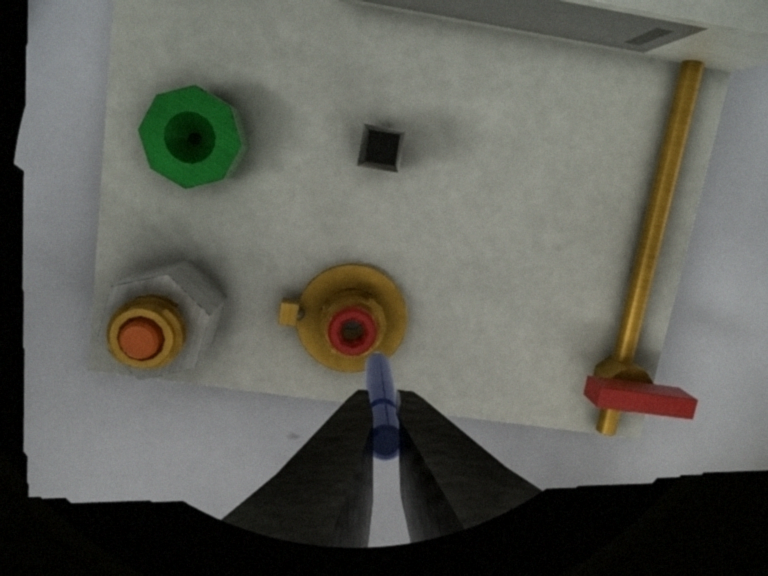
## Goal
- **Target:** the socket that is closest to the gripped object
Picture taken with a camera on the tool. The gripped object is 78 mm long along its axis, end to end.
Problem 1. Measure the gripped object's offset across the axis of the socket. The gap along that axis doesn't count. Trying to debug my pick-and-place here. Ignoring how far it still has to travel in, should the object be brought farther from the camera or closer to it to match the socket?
Closer

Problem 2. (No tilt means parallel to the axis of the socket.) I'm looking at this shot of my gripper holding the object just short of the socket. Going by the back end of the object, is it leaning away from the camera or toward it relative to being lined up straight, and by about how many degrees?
Toward the camera, 4.6°

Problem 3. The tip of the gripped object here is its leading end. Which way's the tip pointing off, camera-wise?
Away from the camera.

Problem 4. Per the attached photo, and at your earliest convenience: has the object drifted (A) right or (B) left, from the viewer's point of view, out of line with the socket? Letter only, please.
A
